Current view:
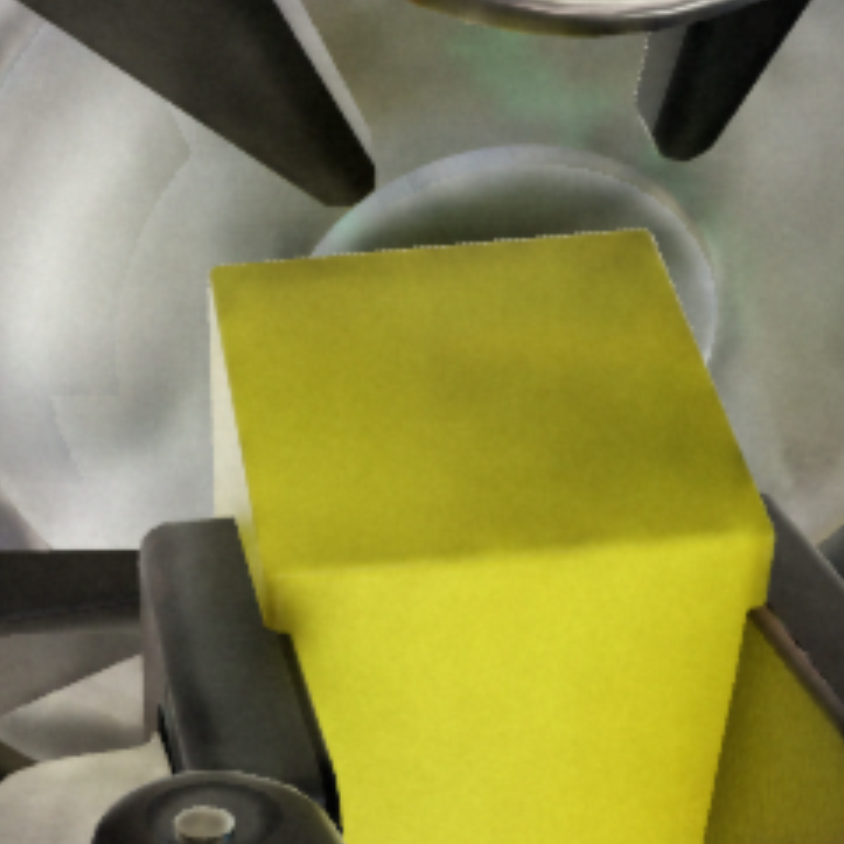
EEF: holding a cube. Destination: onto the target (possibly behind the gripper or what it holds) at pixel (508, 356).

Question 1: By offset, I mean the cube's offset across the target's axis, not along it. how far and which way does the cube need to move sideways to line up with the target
7 mm right
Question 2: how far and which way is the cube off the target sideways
7 mm left
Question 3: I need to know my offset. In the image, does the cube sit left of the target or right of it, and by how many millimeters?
Left of it, 7 mm
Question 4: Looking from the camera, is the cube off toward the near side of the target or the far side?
Near side
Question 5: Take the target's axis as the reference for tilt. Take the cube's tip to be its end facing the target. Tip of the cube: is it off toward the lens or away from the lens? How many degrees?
Toward the lens, 1.6°
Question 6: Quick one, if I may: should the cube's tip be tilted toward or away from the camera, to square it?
Away
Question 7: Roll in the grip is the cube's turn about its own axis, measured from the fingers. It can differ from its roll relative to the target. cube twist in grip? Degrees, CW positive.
-2.6°
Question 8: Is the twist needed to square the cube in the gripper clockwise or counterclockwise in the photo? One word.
clockwise
